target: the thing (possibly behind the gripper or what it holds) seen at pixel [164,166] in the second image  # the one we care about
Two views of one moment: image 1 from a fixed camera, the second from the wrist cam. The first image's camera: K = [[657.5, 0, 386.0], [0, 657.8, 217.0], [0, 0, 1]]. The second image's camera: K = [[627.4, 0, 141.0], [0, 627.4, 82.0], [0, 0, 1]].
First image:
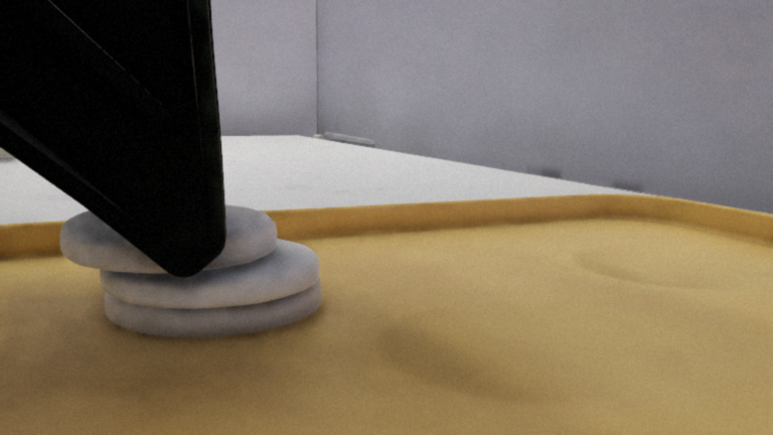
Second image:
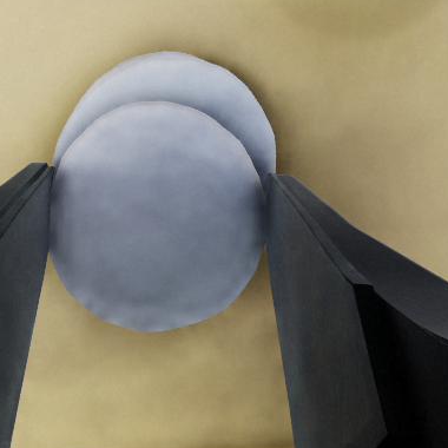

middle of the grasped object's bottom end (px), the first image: [173, 245]
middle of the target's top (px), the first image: [216, 250]
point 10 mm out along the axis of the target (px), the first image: [215, 214]
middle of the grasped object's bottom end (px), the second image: [155, 212]
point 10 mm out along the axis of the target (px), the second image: [165, 174]
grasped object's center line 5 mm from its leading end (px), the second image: [155, 217]
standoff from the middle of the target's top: 1.4 mm
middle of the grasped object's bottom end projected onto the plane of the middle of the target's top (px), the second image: [155, 211]
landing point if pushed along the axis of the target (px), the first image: [173, 250]
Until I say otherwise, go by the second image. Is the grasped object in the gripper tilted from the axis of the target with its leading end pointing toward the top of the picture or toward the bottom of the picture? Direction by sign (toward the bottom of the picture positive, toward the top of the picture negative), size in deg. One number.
1.4
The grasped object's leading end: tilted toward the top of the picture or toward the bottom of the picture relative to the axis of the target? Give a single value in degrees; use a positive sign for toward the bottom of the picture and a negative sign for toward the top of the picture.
1.4
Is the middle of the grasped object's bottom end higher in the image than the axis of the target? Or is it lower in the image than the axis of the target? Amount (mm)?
lower, 11.1 mm
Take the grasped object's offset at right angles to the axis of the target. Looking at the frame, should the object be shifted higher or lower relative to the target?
Higher
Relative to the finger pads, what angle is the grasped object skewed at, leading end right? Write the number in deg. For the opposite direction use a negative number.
-2.2
